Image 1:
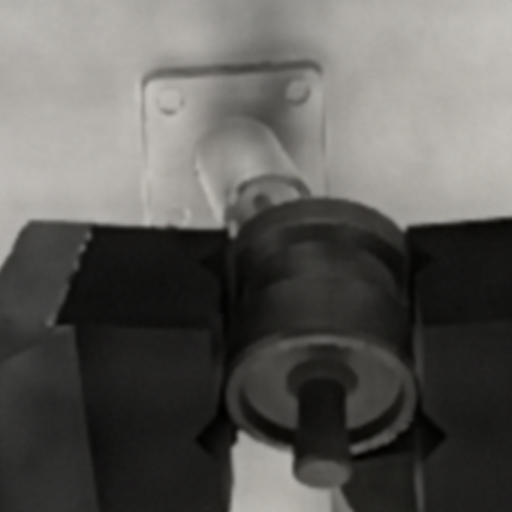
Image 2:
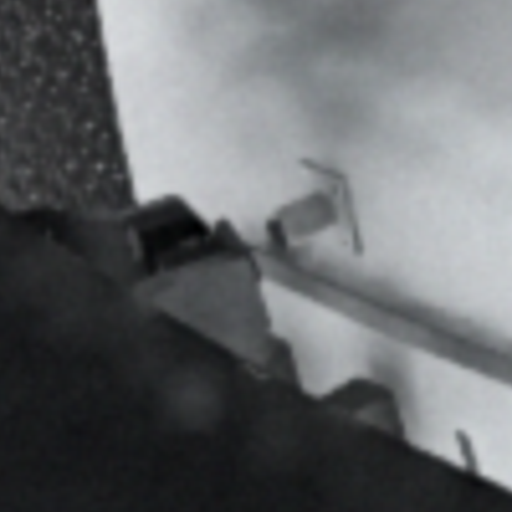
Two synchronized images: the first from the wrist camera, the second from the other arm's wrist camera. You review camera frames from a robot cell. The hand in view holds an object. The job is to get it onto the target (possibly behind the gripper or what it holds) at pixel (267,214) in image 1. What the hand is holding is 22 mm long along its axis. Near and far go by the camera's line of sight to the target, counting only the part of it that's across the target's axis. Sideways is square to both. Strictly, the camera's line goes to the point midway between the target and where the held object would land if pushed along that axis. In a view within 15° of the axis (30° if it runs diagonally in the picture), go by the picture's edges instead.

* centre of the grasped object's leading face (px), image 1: (320, 265)
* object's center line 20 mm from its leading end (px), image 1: (322, 451)
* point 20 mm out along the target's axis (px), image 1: (324, 316)
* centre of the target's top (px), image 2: (275, 230)
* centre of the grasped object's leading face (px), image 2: (242, 249)
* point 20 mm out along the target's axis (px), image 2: (206, 259)
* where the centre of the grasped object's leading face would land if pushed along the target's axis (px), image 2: (280, 233)
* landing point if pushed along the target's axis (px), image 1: (289, 213)

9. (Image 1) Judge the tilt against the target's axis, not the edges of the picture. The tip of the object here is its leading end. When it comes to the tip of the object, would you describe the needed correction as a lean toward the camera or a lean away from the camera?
Away

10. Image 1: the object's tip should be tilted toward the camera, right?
no

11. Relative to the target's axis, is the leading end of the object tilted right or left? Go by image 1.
right

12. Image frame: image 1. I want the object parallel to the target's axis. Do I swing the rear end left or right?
right

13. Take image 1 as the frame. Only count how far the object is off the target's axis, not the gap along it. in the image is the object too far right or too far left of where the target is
too far right

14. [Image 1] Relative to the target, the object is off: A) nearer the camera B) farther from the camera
B

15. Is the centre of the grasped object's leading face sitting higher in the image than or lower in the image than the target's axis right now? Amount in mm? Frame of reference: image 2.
lower, 0.9 mm

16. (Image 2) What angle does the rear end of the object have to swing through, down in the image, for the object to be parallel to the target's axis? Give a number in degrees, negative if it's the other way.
-7.1

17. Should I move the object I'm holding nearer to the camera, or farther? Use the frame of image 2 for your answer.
I should move it farther.

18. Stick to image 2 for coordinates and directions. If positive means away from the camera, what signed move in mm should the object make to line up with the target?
+1.6 mm
